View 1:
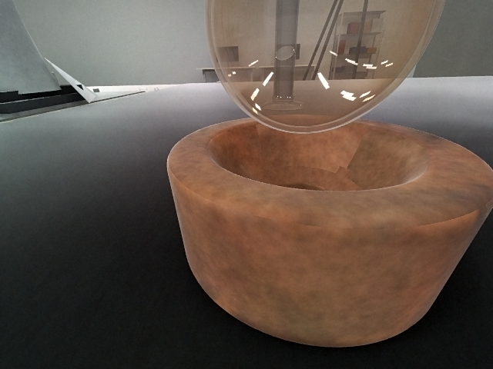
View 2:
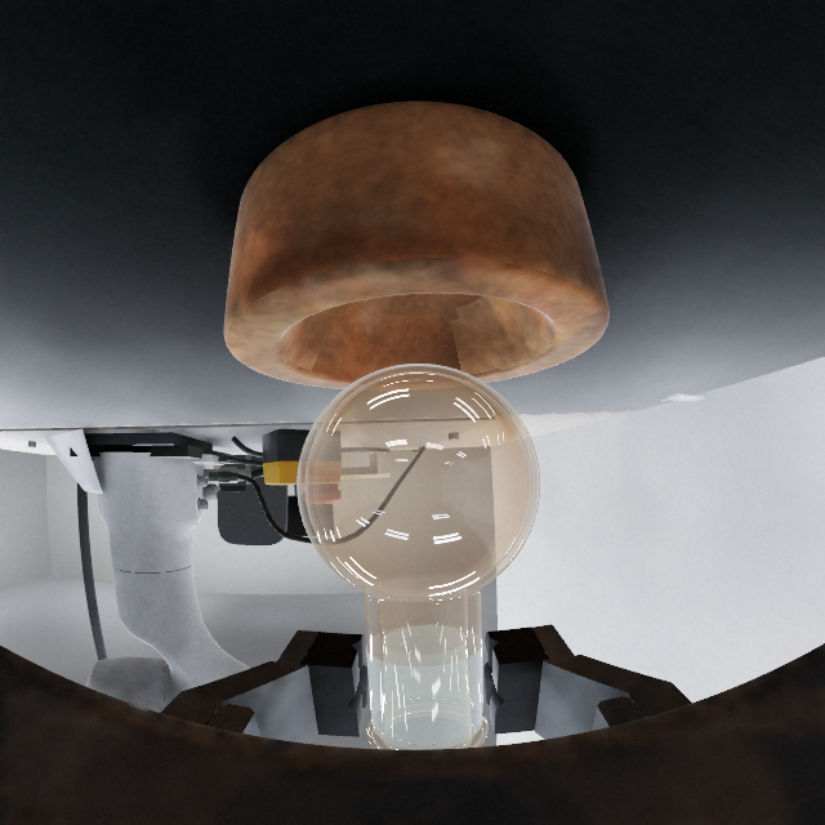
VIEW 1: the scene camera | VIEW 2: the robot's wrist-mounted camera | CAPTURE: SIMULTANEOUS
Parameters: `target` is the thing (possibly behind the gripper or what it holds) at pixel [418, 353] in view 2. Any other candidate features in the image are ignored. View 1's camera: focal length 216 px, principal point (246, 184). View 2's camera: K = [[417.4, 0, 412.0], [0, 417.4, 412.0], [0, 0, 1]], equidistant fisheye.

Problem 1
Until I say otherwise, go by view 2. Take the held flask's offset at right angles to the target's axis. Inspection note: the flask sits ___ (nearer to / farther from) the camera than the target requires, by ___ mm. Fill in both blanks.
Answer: Farther from, 2 mm
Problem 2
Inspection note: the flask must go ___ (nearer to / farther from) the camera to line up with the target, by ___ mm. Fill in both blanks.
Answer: Nearer to, 2 mm
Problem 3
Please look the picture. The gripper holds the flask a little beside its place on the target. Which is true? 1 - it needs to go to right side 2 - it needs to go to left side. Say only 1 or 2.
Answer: 1
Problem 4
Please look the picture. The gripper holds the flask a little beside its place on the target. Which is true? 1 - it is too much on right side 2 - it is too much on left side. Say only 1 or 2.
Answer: 2
